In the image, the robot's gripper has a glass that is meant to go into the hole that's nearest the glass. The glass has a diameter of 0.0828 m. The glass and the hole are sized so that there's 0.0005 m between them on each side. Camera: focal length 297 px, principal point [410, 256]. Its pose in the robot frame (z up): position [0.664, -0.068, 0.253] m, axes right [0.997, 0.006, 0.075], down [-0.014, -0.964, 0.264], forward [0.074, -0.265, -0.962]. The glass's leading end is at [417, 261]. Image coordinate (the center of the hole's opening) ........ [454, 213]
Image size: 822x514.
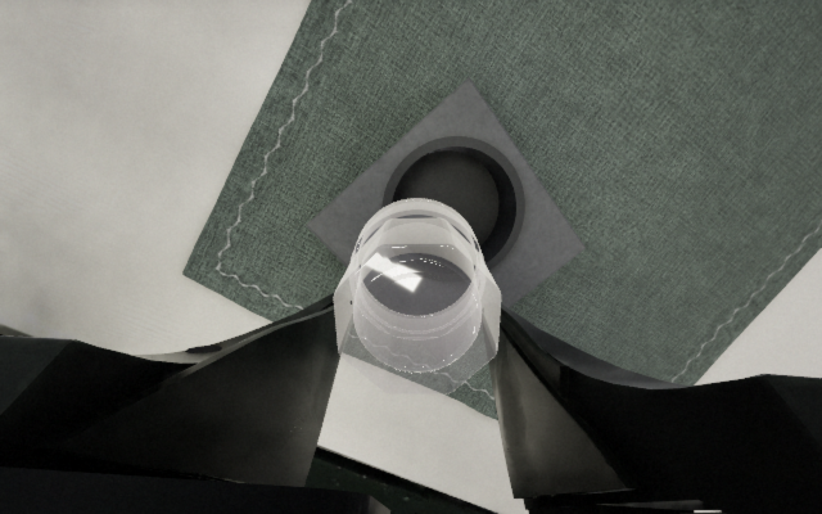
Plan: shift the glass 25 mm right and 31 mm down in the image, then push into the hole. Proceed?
No. That move goes the wrong way. Swing the glass's tail end 5.4° right, pivoting on its leading end. Move the glass 25 mm right and 31 mm up in the image. Then guide it straight in.
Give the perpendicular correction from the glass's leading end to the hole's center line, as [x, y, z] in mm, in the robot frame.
[25.0, 30.9, 0.0]
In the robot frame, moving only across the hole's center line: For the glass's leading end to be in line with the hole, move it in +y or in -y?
+y
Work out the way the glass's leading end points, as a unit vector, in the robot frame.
[0.09, -0.01, -1.00]
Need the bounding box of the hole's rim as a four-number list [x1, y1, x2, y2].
[391, 147, 516, 273]
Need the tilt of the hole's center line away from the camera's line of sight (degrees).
14.4°
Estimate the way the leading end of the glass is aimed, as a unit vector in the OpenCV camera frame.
[0.02, -0.26, 0.97]
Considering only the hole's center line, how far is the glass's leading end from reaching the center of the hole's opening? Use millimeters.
Hard to tell when looking along the axis: probably 0 to 19 mm. A look from the side would help.
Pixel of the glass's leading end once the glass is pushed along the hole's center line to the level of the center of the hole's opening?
[416, 259]
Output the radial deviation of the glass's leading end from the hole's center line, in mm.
40 mm
